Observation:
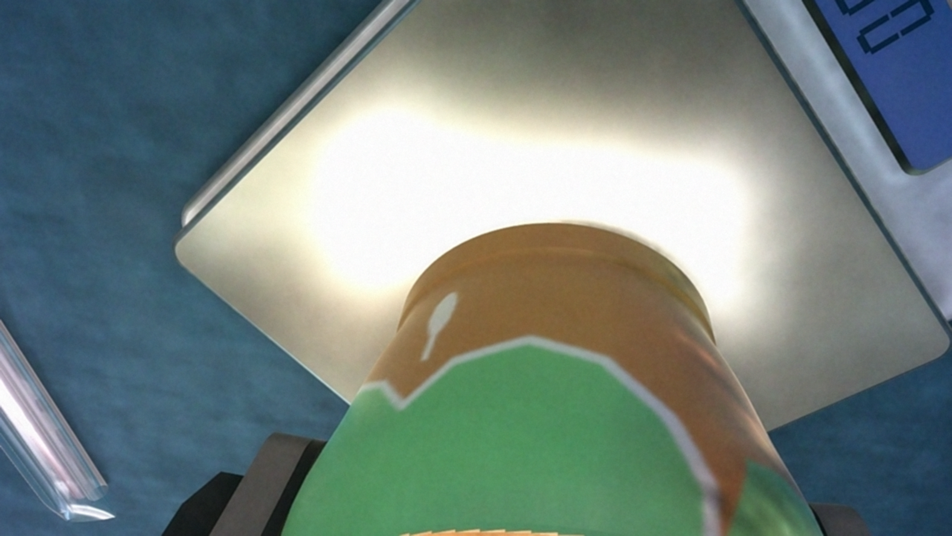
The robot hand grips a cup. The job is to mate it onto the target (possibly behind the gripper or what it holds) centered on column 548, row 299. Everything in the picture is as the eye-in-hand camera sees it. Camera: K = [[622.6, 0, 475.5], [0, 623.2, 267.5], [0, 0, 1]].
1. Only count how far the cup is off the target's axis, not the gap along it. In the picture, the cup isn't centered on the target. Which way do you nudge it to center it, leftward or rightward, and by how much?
Leftward, 0.6 mm
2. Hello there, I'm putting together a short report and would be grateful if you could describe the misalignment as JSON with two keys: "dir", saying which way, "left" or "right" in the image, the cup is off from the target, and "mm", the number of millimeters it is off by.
{"dir": "right", "mm": 0.6}
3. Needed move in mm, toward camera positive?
1.2 mm
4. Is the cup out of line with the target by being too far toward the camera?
No
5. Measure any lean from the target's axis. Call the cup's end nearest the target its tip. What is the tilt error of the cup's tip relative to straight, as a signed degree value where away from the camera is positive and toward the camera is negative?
-8°
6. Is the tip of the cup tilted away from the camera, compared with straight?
No
